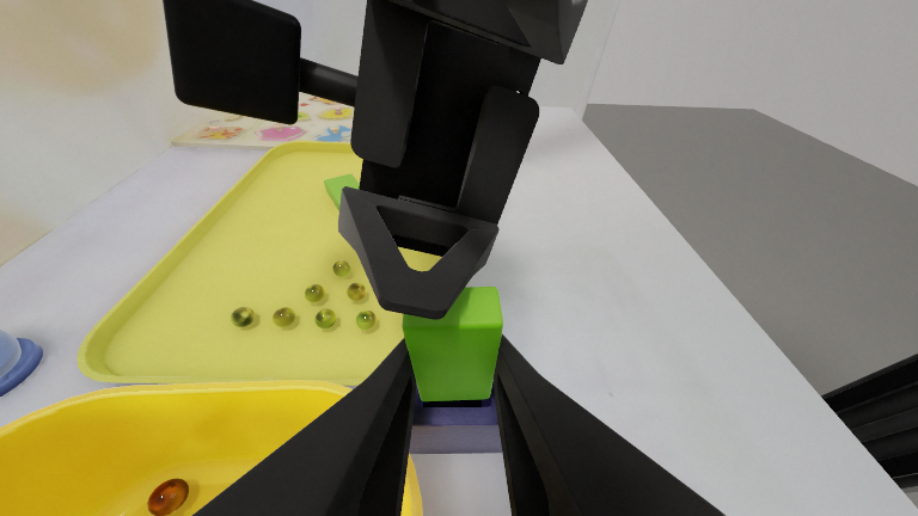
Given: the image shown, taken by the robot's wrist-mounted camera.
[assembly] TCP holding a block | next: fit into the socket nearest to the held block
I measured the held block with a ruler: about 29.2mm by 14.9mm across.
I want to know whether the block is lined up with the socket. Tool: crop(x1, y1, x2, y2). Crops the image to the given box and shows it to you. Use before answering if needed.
crop(360, 300, 520, 460)
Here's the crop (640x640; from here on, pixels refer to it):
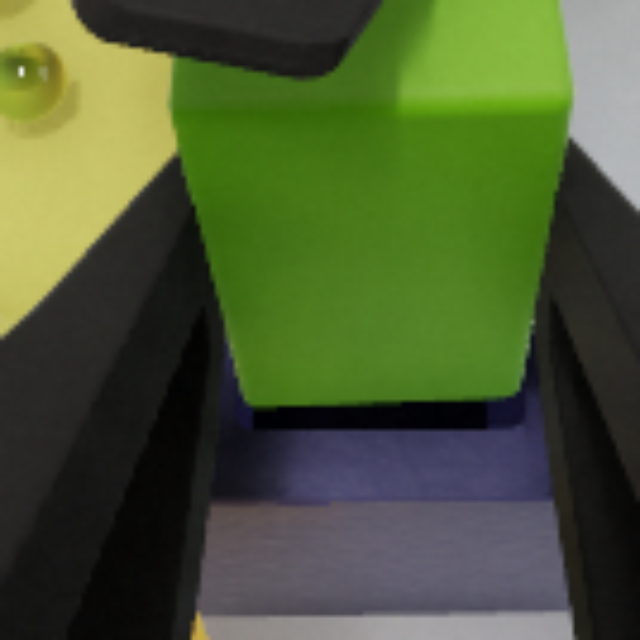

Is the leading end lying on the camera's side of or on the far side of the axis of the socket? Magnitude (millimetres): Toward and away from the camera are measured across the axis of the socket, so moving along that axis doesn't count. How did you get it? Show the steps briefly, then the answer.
Leading end at (380, 336), socket at (381, 349)
Gap along the axis ≈ 3.4 mm
Pushed straight in, it lands at (379, 349)
Its miss has a component of 0.6 px towards the camera
Scale that way ≈ 9.14 px/mm
Offset = 0.6 / 9.14 = 0.1 mm
Answer: Camera's side, 0.1 mm

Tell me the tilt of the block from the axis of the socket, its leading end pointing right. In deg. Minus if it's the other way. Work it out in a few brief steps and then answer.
Leading end at (380, 336)
50 mm back along its center line: (372, 81)
If it were straight, that would be at (406, 73)
The difference has a component of 33.0 px left
At about 12.69 px/mm, that's 33.0 / 12.69 = 2.6 mm
Its rear end leans asin(2.6 / 50) = 3° that way, so its leading end points right
Answer: 3

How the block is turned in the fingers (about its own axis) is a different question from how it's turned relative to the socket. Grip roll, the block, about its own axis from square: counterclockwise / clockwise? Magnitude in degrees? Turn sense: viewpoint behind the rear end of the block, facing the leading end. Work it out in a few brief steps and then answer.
Across its leading end, its midline runs from (246, 341) to (514, 331)
Square in the fingers, that would run from (246, 339) to (514, 333)
So it's rolled about 1° counterclockwise
Answer: Counterclockwise, 1°

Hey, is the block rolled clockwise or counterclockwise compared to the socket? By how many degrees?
Counterclockwise, 1°

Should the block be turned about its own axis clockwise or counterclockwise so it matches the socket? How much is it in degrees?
Clockwise, 1°

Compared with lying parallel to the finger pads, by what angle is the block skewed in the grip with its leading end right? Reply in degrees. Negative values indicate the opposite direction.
0
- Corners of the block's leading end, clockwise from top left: (250, 275), (507, 266), (521, 402), (243, 413)
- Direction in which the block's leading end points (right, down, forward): [0.00, 0.70, 0.71]
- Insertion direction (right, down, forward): [-0.05, 0.71, 0.70]
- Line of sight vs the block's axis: 22°
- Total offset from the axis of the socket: 0.2 mm
